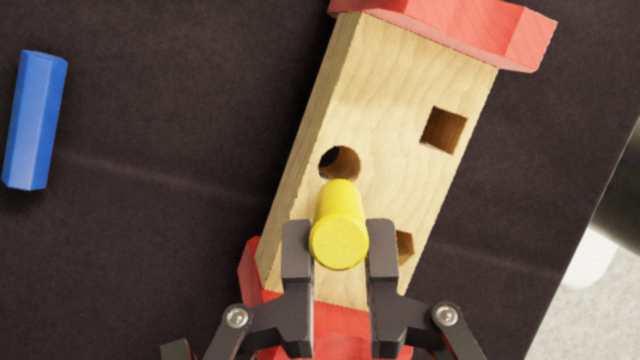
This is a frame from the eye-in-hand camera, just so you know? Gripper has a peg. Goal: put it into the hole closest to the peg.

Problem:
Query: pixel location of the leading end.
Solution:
(339, 199)
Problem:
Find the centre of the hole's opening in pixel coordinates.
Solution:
(339, 167)
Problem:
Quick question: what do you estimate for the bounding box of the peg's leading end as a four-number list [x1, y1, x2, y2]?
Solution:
[317, 178, 360, 220]
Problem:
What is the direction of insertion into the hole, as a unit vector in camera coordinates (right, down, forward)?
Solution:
[-0.23, -0.28, 0.93]
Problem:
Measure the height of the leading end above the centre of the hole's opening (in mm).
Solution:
6.5 mm
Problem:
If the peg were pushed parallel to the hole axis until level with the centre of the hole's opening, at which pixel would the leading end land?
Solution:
(334, 194)
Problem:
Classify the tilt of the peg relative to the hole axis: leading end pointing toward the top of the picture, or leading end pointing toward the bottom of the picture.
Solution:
Down
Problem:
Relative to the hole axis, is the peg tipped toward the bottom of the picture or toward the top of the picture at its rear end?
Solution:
Up
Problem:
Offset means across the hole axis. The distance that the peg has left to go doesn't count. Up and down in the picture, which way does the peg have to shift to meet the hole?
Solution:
Up
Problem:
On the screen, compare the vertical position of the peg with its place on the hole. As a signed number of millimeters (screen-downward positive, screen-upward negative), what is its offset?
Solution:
+10.1 mm
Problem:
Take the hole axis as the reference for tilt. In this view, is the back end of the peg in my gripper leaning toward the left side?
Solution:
Yes
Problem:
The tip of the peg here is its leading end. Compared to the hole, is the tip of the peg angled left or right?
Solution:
Right.
